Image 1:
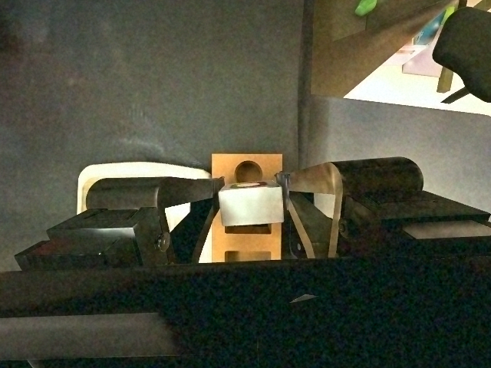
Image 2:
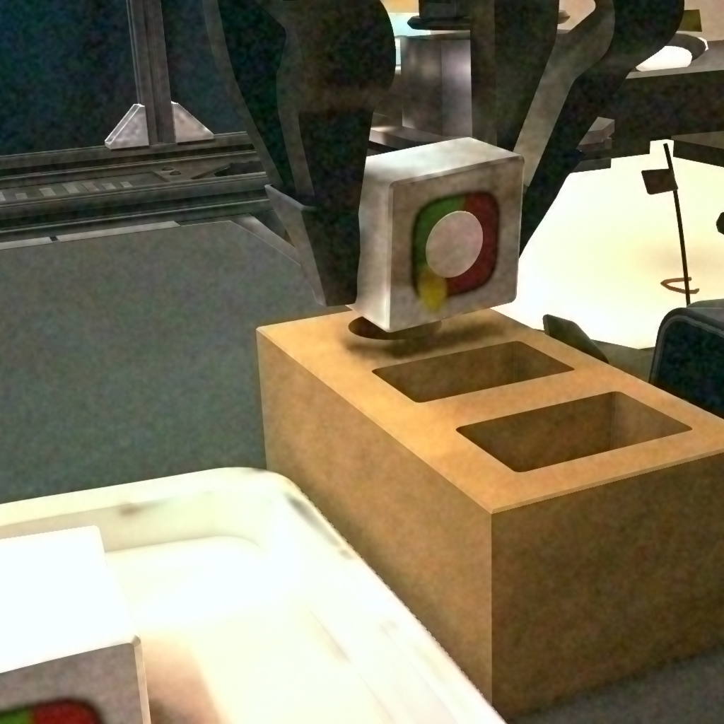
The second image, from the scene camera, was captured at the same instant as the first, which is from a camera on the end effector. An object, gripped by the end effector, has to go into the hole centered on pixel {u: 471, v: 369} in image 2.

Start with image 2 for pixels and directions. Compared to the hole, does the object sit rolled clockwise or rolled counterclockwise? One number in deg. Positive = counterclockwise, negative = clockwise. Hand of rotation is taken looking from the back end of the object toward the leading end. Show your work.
Across its leading end, its midline runs from (362, 320) to (491, 289)
Matched to the hole, that would run from (359, 317) to (495, 291)
So it's rolled about 5° counterclockwise
Answer: 5
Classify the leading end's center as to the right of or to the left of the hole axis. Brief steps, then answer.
Leading end at (429, 304), hole at (471, 369)
Gap along the axis ≈ 9.6 mm
Pushed straight in, it lands at (430, 341)
Its miss has a component of 41.0 px left
Scale that way ≈ 4.24 px/mm
Offset = 41.0 / 4.24 = 9.7 mm
Answer: left
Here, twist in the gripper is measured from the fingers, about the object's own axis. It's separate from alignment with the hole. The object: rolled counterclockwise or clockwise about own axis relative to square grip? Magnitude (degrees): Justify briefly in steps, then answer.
Across its leading end, its midline runs from (362, 320) to (491, 289)
Square in the fingers, that would run from (361, 319) to (493, 289)
So it's rolled about 2° counterclockwise
Answer: 2 degrees counterclockwise
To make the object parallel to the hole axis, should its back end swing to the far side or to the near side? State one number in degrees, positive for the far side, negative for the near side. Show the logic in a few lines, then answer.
If it were straight, the object would be seen about 73° from end-on
It's seen about 68° from end-on
Its back end leans 73 - 68 = 5° to the near side, so its leading end points to the far side
Answer: 5
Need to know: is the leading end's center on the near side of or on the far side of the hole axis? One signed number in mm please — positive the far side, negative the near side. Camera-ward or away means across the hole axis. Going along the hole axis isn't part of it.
20.6
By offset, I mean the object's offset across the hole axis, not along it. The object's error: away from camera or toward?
Away from the camera.
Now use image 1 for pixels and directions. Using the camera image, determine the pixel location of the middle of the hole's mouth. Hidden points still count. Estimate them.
(248, 220)
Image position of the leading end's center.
(250, 194)
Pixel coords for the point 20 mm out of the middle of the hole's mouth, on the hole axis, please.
(248, 226)
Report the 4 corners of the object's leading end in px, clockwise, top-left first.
(225, 183), (272, 179), (274, 205), (228, 209)
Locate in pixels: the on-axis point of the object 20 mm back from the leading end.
(250, 200)
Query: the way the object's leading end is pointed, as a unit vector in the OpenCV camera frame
[0.02, -0.13, 0.99]
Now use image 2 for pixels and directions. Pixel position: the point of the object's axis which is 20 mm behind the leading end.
(430, 225)
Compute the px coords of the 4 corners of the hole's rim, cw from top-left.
(368, 369), (518, 340), (576, 369), (417, 404)
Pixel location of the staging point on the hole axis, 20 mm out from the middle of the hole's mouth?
(470, 285)
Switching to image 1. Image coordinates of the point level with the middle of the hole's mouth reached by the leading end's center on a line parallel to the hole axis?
(249, 193)
